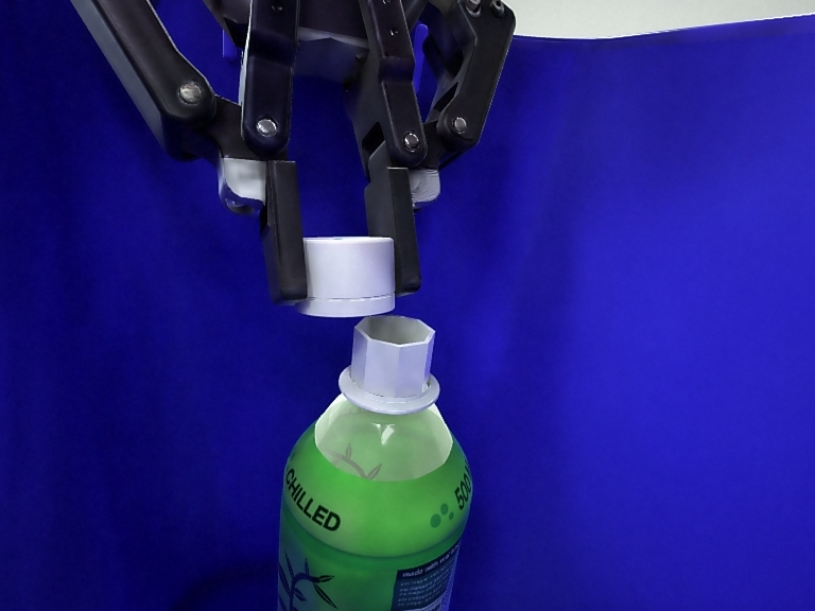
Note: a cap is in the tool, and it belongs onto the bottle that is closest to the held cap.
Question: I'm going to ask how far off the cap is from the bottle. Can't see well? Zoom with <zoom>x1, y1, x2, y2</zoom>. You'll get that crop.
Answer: <zoom>210, 120, 490, 400</zoom>
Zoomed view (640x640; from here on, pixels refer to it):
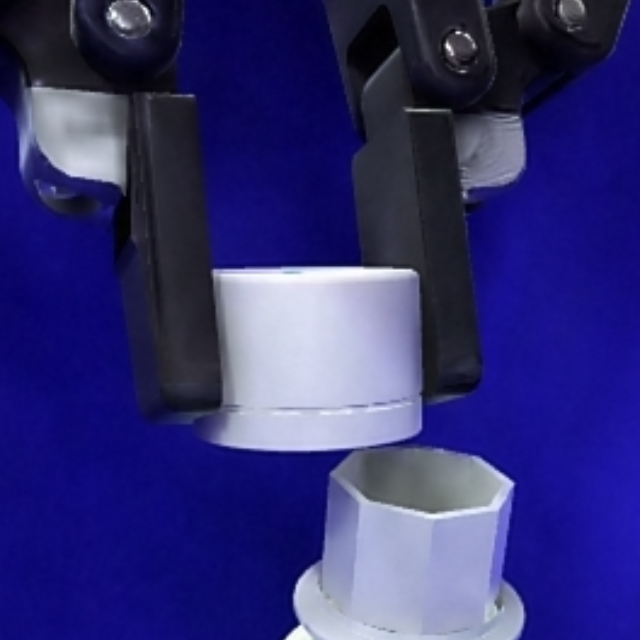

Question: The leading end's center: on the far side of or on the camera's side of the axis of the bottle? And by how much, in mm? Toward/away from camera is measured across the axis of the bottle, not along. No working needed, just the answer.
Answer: 0.8 mm to the far side

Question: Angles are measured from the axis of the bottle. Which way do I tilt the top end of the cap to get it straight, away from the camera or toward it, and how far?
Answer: Toward the camera, 11 degrees

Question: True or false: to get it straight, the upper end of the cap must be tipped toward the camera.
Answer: True

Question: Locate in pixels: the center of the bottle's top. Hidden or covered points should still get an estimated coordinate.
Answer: (423, 478)

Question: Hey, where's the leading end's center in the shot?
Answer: (309, 430)

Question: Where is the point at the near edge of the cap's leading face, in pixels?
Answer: (298, 452)

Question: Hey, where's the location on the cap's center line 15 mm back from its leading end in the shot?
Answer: (306, 315)

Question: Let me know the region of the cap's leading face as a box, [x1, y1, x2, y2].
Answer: [193, 412, 421, 451]

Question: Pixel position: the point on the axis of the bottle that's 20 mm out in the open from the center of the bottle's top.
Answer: (439, 335)

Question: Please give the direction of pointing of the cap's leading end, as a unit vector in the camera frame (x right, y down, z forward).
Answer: [0.00, 0.99, 0.17]

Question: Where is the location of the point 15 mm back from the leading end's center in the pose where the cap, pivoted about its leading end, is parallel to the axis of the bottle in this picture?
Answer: (316, 319)

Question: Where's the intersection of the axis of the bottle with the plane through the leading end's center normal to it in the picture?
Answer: (427, 442)

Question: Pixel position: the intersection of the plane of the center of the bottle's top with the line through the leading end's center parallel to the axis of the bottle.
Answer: (307, 466)
